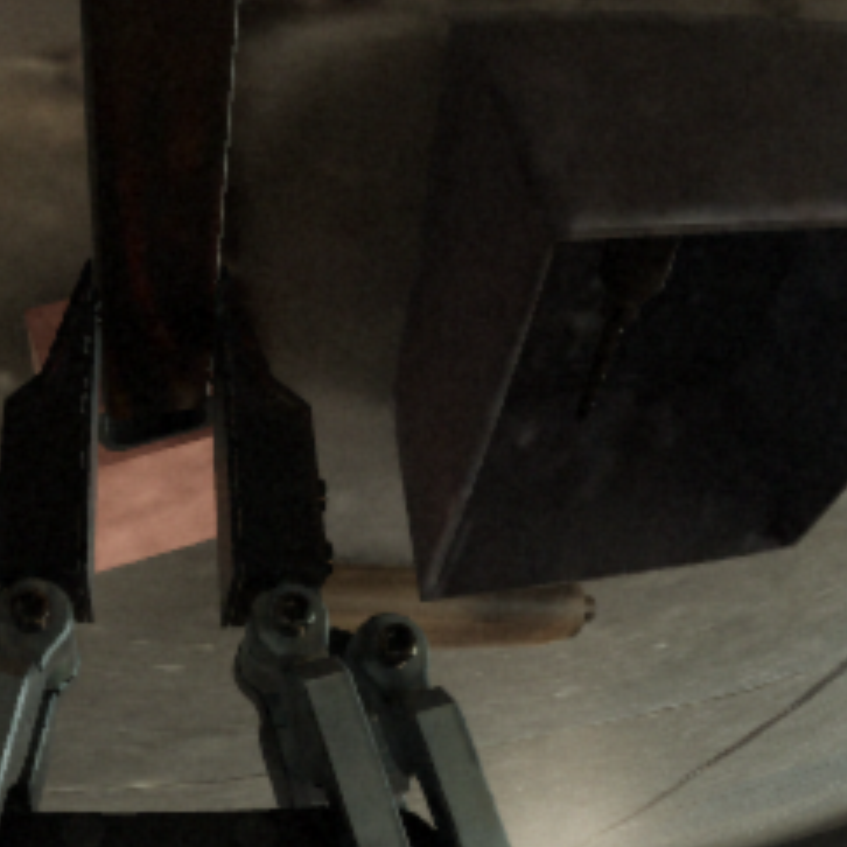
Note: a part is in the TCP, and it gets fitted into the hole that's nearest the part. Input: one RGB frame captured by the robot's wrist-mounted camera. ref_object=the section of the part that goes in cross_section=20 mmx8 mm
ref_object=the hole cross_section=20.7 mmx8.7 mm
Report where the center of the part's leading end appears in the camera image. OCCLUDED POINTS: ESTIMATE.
(155, 397)
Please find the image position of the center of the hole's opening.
(156, 418)
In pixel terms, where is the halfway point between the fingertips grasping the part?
(155, 265)
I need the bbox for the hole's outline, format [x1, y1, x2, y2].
[105, 393, 207, 445]
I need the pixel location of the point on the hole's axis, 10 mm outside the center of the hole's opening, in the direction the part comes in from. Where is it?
(156, 389)
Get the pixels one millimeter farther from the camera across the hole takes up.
4.1
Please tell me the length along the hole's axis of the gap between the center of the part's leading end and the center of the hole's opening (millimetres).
13.3
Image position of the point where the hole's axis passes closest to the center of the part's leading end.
(156, 379)
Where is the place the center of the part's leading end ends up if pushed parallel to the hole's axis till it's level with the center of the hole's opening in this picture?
(155, 436)
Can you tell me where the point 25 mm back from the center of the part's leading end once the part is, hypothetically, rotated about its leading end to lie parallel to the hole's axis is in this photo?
(154, 308)
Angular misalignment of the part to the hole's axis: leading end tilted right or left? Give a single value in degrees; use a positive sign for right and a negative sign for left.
-0.8
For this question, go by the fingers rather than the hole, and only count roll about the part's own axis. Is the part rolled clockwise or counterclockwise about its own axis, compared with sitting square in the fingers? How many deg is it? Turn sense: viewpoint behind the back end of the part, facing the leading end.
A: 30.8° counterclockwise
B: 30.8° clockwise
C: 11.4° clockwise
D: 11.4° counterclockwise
D
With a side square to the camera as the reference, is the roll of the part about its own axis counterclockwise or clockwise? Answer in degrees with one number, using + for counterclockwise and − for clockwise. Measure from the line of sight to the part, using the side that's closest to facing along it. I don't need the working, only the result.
12.3
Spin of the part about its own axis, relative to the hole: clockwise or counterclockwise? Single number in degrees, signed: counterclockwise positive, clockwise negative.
-6.2
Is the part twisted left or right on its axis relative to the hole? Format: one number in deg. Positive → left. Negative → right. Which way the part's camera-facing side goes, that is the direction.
6.2
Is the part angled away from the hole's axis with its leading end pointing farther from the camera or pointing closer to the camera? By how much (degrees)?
1.2° closer
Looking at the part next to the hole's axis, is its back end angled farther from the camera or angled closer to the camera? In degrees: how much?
1.2° farther
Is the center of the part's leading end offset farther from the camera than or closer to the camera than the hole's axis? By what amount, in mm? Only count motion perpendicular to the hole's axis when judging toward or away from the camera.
4.2 mm closer
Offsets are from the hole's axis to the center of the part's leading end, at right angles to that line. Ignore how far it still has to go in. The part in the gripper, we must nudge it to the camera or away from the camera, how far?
Away from the camera, 4.2 mm.
